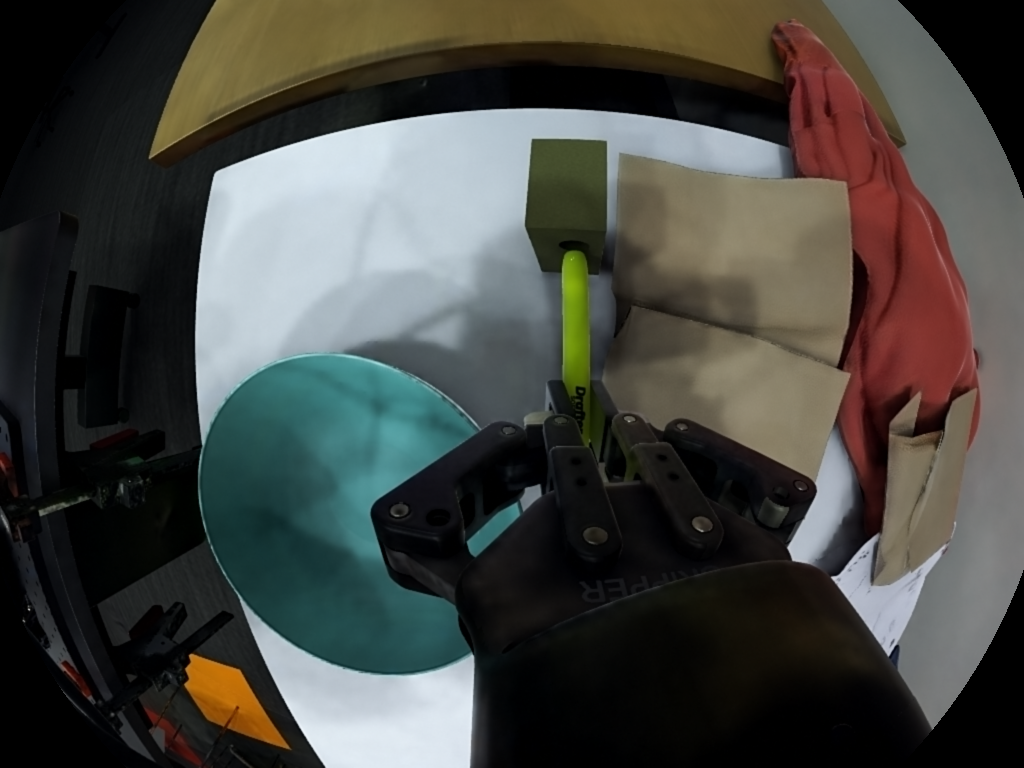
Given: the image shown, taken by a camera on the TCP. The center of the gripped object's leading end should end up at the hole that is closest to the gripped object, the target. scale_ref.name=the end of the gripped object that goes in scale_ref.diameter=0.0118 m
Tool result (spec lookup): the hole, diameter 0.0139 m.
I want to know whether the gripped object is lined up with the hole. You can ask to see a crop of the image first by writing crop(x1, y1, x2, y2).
crop(500, 200, 650, 350)
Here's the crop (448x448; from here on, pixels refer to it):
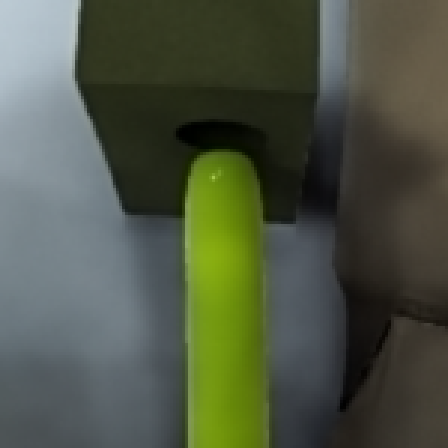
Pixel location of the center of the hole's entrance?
[221, 137]
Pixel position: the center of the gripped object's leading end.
[222, 157]
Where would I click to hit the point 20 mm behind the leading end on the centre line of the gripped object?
[226, 281]
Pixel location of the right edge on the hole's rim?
[267, 140]
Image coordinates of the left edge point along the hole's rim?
[175, 134]
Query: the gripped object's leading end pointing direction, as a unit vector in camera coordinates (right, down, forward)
[0.00, -1.00, 0.00]
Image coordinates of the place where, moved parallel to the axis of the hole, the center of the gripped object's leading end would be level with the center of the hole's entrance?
[222, 147]
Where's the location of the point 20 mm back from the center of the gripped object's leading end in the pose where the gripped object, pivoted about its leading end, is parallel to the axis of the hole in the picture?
[215, 281]
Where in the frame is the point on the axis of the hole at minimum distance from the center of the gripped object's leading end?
[221, 147]
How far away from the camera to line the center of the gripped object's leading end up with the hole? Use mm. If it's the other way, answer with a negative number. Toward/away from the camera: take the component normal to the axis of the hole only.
-4.8
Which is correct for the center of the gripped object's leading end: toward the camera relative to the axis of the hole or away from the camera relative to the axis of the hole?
Away
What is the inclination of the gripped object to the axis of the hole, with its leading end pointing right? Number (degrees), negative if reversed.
-4.8
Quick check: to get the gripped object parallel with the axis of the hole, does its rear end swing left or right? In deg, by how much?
4.8° left
